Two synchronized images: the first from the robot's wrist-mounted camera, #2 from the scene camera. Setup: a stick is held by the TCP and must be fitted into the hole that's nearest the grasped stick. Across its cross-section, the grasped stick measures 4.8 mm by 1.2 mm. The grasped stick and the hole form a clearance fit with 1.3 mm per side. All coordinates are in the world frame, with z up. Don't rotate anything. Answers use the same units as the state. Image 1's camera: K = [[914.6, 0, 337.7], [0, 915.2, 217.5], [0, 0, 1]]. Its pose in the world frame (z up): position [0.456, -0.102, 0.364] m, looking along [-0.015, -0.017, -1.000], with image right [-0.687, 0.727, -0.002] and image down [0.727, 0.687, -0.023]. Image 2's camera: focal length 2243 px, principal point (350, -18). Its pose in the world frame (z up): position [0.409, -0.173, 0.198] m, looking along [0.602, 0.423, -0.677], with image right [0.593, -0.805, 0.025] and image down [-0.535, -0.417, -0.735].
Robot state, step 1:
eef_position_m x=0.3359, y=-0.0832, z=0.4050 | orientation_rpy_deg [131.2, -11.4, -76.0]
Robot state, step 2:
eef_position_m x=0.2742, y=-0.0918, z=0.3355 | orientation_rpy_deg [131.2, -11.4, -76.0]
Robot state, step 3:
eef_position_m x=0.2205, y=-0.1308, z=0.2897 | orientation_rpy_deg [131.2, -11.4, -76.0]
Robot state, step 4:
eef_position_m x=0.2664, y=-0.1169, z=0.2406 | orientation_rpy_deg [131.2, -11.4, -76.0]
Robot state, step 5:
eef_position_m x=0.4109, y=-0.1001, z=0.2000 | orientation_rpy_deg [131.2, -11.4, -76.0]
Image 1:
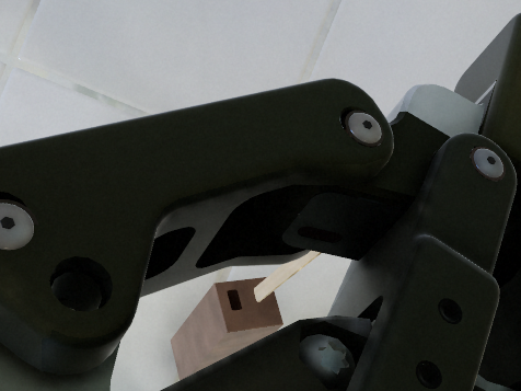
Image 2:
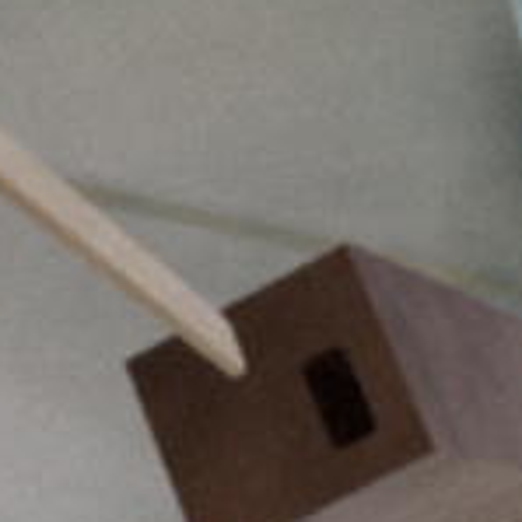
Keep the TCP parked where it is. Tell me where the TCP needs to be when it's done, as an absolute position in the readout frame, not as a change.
x=0.4109, y=-0.1001, z=0.2000
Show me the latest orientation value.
[131.2, -11.4, -76.0]
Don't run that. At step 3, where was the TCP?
x=0.2205, y=-0.1308, z=0.2897
